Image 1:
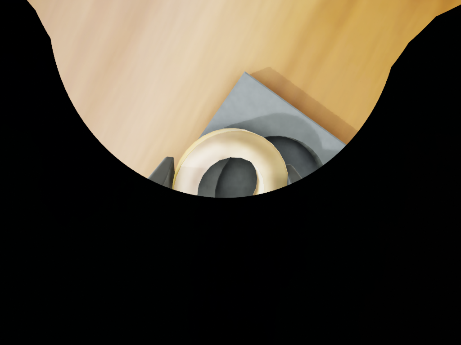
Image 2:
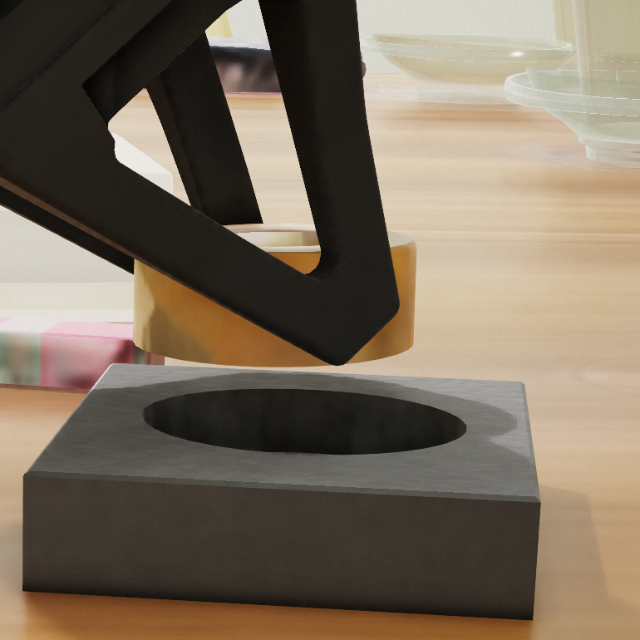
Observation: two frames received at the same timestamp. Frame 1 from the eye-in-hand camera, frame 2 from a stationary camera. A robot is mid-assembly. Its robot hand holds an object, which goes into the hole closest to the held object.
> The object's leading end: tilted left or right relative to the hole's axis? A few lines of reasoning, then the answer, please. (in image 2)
Leading end at [272, 341]
10 mm back along its center line: [272, 282]
If it were straight, that would be at [274, 282]
The difference has a component of 1.8 px left
At about 6.04 px/mm, that's 1.8 / 6.04 = 0.3 mm
Its back end leans asin(0.3 / 10) = 2° that way, so its leading end points right
=> right

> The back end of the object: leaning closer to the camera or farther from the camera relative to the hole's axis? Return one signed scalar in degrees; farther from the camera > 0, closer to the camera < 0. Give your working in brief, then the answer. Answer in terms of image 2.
If it were straight, the object would be seen about 79° from end-on
It's seen about 79° from end-on
Its back end leans 79 - 79 = 0°
=> 0

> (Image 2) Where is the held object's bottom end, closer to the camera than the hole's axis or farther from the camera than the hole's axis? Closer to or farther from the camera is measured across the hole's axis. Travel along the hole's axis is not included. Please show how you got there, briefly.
Image 2: leading end at [272, 341], hole at [303, 419]
Image 1: leading end at [225, 182], hole at [270, 192]
Let g be the gap along the axis, d the offset away from image 2's camera, and s the offset to the right in image 2
s ≈ -5.4 mm
In image 2 it looks 12.8 mm out along the axis: 0.98 g + 0.22 d = 12.8
In image 1 it looks -14.8 mm out along the axis: 0.22 g - 0.92 d - 0.32 s = -14.8
Solving: g = 8.6 mm, d = 20.0 mm
=> farther
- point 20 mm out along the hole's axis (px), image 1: [278, 201]
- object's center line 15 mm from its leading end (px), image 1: [226, 189]
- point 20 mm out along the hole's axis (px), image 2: [307, 294]
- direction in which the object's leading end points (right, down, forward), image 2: [0.01, 0.96, 0.28]
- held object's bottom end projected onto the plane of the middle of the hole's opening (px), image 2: [270, 392]
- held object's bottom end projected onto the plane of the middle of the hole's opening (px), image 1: [225, 179]
